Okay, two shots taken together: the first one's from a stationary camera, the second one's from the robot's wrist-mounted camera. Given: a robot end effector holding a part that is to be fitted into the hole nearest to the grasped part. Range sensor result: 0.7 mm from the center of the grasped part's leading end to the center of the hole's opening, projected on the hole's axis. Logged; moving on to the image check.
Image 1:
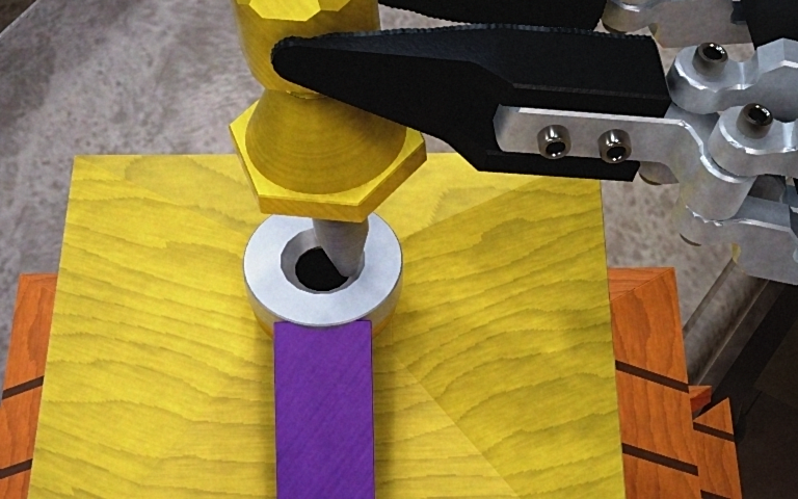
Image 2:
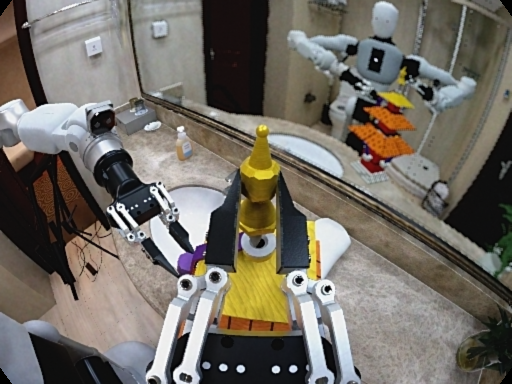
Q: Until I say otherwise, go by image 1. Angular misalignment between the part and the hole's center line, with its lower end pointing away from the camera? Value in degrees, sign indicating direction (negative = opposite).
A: -1.0
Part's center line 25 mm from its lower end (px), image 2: (256, 225)
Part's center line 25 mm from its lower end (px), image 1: (334, 182)
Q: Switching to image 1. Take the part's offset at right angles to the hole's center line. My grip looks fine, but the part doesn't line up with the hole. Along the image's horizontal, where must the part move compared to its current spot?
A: To the left of it.
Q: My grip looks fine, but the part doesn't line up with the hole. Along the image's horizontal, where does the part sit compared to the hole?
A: To the right of it.
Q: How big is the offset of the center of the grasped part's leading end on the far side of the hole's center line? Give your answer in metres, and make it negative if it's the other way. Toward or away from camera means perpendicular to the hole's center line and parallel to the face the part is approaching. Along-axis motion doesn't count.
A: -0.0030
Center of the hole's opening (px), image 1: (322, 260)
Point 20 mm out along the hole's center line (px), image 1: (318, 192)
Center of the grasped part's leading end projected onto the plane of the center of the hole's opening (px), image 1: (348, 271)
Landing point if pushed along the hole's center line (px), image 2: (254, 245)
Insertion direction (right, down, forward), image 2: [-0.02, 0.71, 0.70]
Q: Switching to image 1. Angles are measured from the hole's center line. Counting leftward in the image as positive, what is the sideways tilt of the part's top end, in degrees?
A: 3.9°
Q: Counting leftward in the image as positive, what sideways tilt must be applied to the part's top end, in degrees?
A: -3.9°
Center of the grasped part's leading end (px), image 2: (254, 245)
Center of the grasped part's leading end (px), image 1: (348, 269)
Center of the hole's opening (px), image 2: (258, 241)
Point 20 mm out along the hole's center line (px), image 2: (259, 227)
